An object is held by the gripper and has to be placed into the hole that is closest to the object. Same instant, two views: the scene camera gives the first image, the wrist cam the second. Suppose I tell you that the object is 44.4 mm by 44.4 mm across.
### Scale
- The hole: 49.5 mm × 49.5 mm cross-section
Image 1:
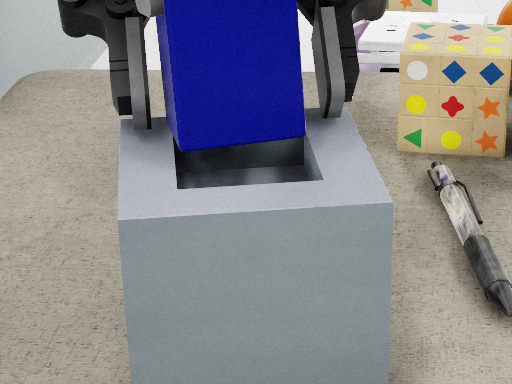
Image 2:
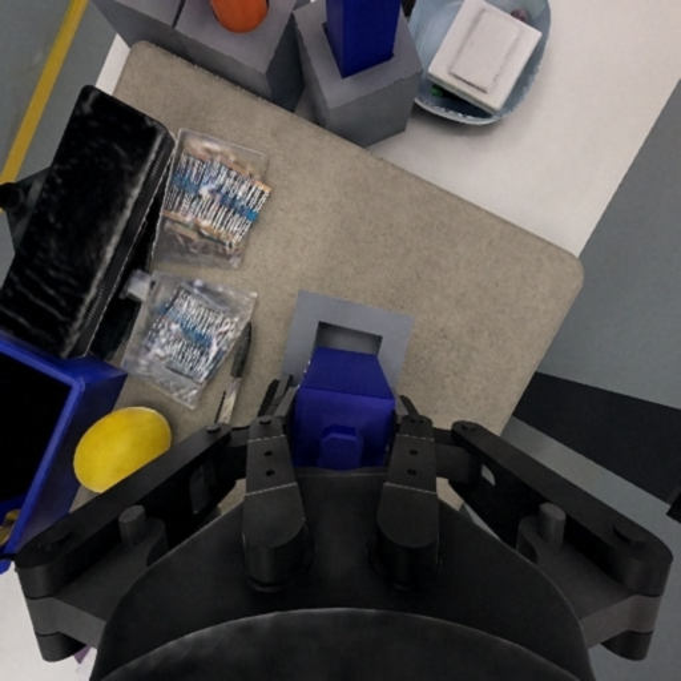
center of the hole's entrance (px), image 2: x=343, y=360
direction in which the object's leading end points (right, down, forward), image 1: [0.08, 0.95, 0.30]
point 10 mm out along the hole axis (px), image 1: x=243, y=130
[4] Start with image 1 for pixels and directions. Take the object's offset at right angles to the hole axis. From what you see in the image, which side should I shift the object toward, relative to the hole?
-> The right
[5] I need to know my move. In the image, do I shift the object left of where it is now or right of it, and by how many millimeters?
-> Right of it, 3 mm
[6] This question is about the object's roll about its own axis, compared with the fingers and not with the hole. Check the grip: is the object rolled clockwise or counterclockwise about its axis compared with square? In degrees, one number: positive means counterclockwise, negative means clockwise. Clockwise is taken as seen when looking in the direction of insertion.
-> -9.0
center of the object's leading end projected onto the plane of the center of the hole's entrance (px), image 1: x=234, y=143
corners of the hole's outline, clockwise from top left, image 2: x=318, y=320, x=383, y=336, x=367, y=399, x=303, y=384
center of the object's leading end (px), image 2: x=342, y=378
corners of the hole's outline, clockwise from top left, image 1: x=172, y=135, x=304, y=126, x=324, y=180, x=176, y=190
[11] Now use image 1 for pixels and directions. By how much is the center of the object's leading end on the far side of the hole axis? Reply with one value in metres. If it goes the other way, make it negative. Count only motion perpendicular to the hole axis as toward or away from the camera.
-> 0.013
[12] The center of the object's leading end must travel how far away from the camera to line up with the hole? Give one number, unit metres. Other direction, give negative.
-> -0.013
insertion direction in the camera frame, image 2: [0.02, -0.07, 1.00]
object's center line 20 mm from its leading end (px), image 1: x=229, y=76
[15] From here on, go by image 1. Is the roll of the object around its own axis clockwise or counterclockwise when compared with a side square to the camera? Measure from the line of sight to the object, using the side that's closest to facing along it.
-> counterclockwise
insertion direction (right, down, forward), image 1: [0.03, 0.91, 0.42]
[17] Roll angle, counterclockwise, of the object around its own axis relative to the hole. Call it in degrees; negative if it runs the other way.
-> 5.2
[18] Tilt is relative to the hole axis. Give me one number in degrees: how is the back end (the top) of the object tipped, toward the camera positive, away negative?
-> -7.6°
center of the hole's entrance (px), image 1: x=244, y=156
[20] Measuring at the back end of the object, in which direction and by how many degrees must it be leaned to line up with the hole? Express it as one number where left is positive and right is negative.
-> -2.7°
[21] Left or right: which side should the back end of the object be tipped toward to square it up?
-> Right
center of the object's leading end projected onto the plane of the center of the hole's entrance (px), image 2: x=342, y=377
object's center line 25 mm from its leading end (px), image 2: x=341, y=392
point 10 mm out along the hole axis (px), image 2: x=342, y=362
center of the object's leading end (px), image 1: x=234, y=130
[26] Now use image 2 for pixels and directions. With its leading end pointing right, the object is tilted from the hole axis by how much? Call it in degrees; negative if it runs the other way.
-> -0.3
